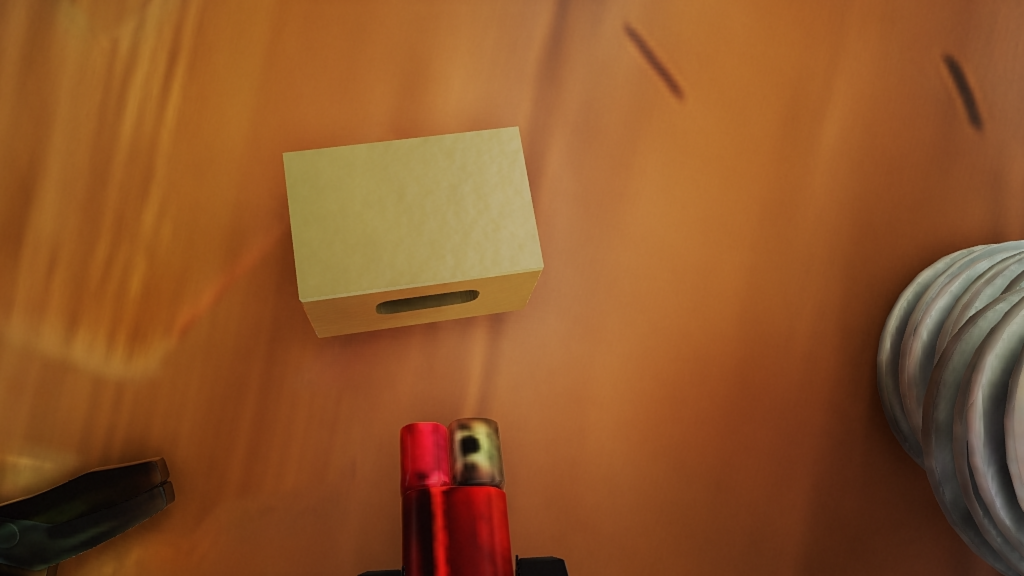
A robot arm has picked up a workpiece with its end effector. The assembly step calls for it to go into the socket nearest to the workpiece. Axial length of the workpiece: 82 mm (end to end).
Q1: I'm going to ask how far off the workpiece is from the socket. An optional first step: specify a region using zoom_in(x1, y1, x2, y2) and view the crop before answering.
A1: zoom_in(240, 156, 660, 576)
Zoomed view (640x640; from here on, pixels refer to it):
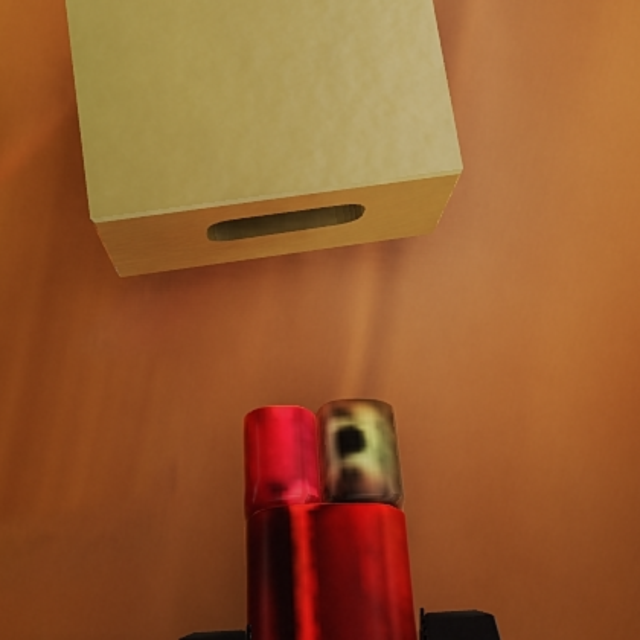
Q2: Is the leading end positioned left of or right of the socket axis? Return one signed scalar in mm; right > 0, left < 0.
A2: 1
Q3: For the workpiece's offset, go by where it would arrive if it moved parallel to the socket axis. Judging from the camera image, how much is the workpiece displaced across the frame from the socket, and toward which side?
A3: 1 mm toward the right
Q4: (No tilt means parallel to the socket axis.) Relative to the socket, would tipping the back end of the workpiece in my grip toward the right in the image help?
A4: Yes
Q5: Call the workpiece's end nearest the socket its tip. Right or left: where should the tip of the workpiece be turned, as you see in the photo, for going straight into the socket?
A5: left
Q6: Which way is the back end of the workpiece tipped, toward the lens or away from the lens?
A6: Toward the lens
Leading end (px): (318, 413)
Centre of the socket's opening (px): (285, 222)
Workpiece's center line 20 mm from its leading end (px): (326, 544)
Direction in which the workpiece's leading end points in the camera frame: [-0.09, -0.76, 0.65]
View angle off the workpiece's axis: 58°
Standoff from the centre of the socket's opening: 28 mm
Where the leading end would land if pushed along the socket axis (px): (290, 222)
